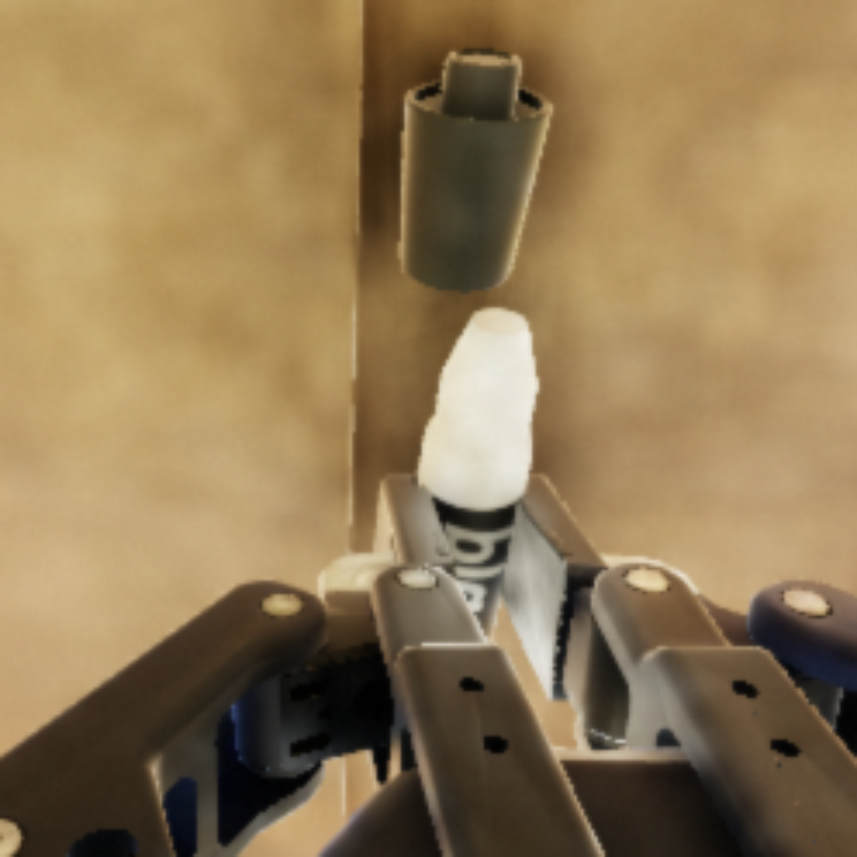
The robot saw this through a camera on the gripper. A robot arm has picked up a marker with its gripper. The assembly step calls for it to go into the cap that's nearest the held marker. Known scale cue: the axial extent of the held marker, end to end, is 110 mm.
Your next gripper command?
Shift the marker 7.4 mm to the left and 2.2 mm toward the viewer. Then guide it straight in.

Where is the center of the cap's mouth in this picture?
[454, 266]

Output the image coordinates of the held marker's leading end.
[499, 321]

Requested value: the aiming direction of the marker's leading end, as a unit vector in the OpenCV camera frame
[0.02, -0.80, -0.61]

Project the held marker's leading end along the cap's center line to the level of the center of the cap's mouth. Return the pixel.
[509, 265]

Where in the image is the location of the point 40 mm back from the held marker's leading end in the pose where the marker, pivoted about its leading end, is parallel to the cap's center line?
[462, 530]
